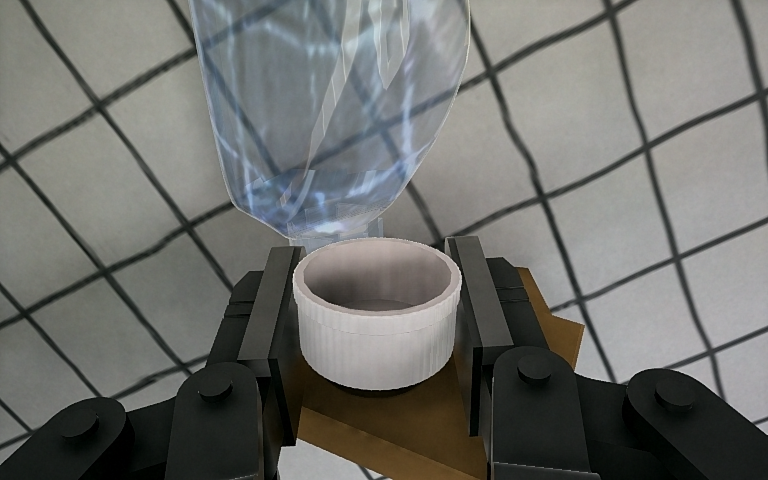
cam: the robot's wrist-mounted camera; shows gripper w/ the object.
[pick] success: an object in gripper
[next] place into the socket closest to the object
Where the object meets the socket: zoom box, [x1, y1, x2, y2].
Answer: [260, 150, 590, 480]
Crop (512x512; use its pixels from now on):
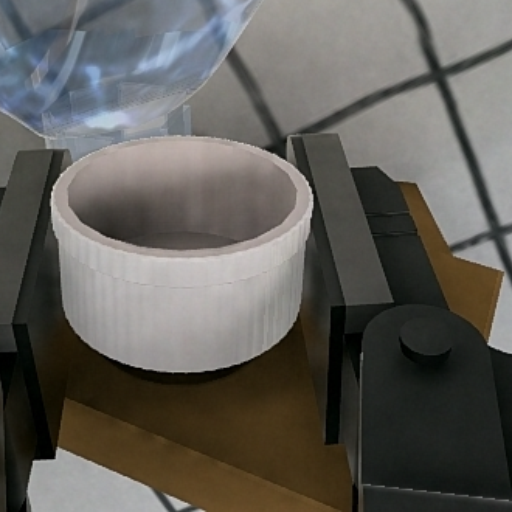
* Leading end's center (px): (181, 299)
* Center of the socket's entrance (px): (180, 303)
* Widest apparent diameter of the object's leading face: 236 px
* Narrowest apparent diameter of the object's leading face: 140 px
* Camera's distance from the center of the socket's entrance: 14.6 cm
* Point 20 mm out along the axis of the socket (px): (180, 215)
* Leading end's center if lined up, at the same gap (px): (180, 200)
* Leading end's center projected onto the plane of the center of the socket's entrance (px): (181, 403)
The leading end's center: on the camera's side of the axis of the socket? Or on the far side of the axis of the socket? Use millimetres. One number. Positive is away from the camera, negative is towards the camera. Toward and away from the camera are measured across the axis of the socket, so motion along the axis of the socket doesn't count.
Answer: -19.2
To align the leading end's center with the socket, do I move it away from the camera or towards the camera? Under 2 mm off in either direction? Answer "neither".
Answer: Away
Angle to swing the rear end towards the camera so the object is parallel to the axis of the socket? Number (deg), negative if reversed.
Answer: 14
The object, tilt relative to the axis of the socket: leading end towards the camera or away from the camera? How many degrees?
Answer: 14° towards
